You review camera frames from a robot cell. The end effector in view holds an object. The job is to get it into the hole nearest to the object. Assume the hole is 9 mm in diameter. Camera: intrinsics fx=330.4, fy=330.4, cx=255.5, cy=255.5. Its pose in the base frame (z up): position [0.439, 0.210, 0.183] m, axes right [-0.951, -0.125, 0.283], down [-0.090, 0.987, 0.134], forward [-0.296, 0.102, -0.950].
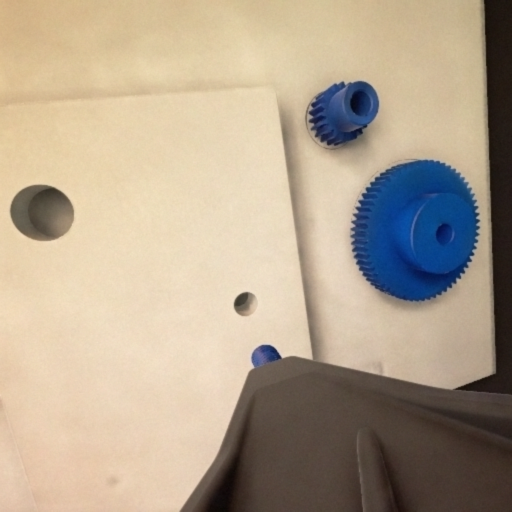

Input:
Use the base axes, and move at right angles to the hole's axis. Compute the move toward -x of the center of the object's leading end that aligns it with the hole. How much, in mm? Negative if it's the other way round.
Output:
0.3
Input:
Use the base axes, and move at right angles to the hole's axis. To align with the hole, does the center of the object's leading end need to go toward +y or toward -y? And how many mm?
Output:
-y, 8.5 mm
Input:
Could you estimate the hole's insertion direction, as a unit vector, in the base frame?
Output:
[0.00, 0.00, -1.00]
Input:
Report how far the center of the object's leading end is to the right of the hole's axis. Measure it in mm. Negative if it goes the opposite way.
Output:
-1.4
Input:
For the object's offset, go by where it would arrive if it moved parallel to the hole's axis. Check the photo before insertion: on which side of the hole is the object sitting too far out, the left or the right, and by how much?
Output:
The left, 1.4 mm
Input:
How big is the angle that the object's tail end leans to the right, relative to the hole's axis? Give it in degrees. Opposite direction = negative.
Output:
-3
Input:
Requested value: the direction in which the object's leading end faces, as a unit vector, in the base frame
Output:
[-0.05, -0.02, -1.00]
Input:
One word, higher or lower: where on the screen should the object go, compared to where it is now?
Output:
higher
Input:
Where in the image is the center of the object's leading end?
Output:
(264, 356)
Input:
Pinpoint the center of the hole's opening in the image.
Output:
(246, 304)
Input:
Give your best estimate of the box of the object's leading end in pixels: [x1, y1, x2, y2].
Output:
[251, 343, 277, 369]
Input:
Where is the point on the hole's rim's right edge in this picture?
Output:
(257, 303)
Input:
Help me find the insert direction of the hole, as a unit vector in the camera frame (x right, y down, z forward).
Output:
[-0.28, -0.13, 0.95]
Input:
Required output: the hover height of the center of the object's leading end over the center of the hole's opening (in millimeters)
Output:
26.4 mm
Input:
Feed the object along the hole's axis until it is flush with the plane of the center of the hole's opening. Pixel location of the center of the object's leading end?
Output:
(242, 326)
